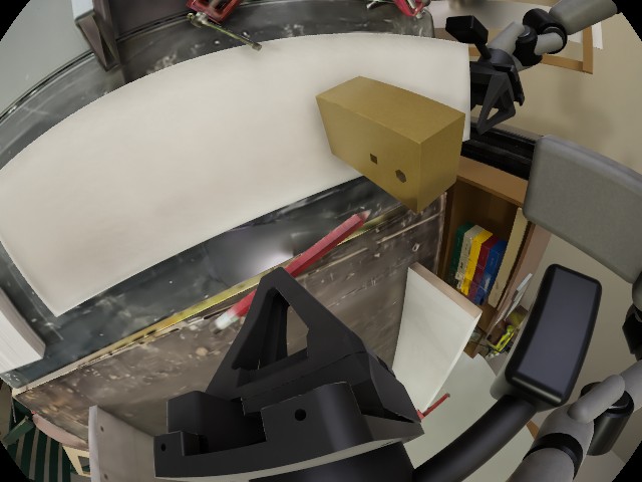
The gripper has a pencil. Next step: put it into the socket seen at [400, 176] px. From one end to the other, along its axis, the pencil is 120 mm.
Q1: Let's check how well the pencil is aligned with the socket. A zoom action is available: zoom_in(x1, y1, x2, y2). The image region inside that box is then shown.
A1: zoom_in(310, 150, 430, 270)
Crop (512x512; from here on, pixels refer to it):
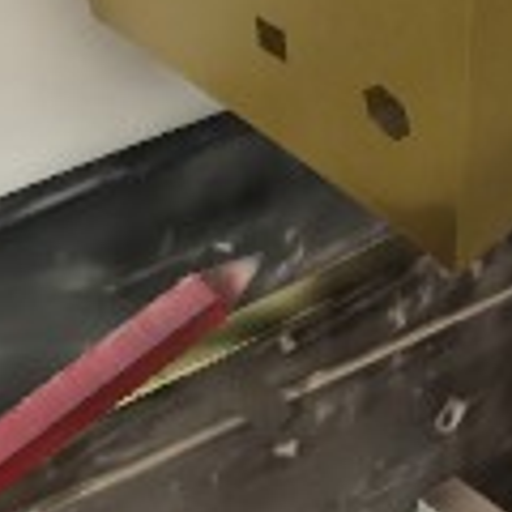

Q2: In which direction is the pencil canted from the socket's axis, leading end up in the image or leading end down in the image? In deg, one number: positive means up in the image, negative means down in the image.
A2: 1

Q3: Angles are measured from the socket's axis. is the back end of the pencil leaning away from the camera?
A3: yes

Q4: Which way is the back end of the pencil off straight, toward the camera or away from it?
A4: Away from the camera, by 7°.

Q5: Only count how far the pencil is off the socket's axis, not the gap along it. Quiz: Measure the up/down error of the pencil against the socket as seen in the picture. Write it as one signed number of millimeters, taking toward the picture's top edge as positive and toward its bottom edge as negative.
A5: -5.6 mm

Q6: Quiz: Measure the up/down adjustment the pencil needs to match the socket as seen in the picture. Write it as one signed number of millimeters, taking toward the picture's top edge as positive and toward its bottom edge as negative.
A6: +5.6 mm

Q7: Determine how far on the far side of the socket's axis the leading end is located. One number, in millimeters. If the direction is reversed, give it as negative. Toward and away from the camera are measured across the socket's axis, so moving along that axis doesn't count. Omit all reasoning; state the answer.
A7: 9.6

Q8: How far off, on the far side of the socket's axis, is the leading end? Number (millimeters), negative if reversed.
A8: 9.6

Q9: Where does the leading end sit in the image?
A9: [265, 253]

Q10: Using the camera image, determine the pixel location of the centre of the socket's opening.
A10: [386, 112]

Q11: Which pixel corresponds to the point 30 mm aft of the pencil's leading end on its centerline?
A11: [89, 387]

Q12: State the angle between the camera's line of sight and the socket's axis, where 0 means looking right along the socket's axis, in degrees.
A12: 58°

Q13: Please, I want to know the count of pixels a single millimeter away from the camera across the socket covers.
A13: 3.8

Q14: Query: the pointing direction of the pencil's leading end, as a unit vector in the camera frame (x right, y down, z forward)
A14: [0.80, -0.60, 0.03]

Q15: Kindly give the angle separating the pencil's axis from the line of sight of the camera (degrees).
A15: 75°

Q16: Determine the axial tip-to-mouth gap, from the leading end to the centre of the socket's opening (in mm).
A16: 22.8 mm

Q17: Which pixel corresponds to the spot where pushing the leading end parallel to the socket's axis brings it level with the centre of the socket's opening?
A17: [382, 166]

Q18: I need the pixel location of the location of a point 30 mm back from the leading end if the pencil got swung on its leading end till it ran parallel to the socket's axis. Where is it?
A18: [90, 383]

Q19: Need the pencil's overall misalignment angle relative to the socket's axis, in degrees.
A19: 7°
